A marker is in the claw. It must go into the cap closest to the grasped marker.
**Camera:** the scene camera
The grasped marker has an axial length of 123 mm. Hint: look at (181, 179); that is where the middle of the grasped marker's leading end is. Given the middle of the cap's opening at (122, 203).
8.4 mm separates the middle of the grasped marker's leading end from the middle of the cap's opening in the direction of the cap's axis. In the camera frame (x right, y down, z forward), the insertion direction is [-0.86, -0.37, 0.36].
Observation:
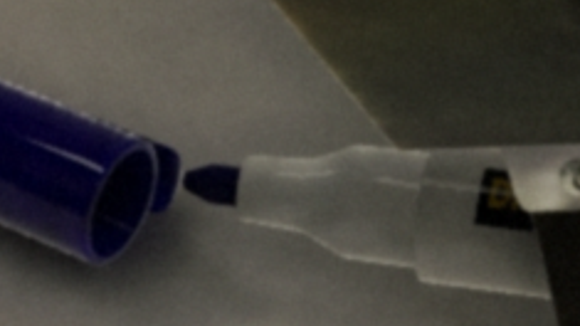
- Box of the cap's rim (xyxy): [90, 149, 153, 257]
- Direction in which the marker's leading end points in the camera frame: [-0.96, -0.13, 0.25]
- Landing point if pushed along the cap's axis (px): (118, 153)
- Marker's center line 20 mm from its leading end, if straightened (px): (336, 244)

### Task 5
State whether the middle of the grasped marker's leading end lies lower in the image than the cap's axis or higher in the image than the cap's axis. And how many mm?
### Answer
5.1 mm higher

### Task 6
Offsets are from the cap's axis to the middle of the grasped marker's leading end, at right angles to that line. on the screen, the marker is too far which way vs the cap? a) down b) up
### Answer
b

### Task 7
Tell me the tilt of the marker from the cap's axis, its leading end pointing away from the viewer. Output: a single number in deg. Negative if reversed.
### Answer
-7

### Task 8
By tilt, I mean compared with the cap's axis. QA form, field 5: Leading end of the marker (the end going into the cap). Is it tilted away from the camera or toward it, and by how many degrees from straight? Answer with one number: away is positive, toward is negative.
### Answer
-7°

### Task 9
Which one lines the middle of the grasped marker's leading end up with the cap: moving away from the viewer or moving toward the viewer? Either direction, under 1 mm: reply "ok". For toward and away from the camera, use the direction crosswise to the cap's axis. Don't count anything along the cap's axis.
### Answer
Away

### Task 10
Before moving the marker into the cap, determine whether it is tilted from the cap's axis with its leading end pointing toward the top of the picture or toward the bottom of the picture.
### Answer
Down

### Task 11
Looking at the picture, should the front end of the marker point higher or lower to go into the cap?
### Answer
higher
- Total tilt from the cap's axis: 16 deg
